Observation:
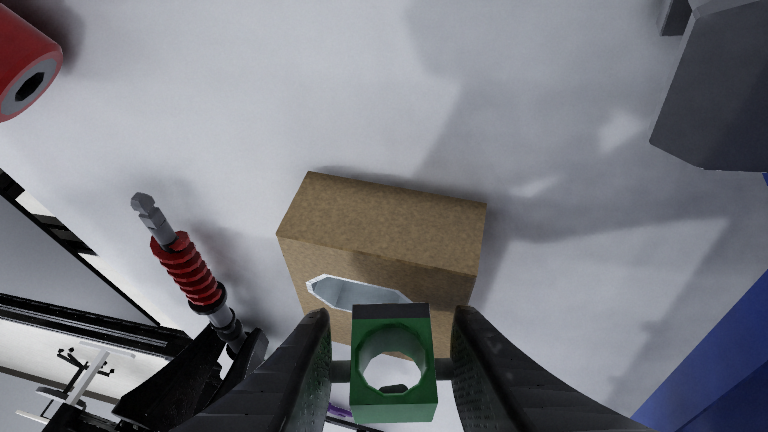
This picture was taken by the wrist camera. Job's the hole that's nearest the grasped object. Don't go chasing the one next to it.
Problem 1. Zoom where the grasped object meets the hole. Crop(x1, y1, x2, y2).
crop(240, 42, 630, 432)
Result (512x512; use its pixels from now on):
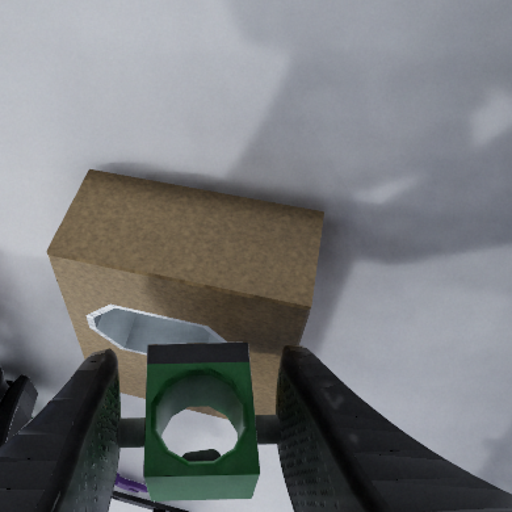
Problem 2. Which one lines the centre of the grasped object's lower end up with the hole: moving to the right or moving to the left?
left
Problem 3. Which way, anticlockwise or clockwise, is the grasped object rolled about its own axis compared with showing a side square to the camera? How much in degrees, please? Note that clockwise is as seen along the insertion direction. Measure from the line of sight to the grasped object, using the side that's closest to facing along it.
clockwise, 1 degree
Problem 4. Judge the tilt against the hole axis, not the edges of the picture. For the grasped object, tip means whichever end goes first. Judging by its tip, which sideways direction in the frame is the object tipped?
Left
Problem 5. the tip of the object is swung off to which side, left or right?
left
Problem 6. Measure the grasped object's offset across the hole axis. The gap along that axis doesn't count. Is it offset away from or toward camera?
Toward
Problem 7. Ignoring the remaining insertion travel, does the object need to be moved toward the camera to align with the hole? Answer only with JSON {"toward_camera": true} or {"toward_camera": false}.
{"toward_camera": false}
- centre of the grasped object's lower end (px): (197, 361)
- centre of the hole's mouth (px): (160, 338)
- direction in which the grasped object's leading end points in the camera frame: [-0.02, -0.78, 0.62]
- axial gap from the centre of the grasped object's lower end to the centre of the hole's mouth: 10.0 mm
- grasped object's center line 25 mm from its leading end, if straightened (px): (168, 471)
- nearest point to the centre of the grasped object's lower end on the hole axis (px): (149, 372)
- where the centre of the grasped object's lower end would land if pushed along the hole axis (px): (207, 324)
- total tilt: 16 degrees
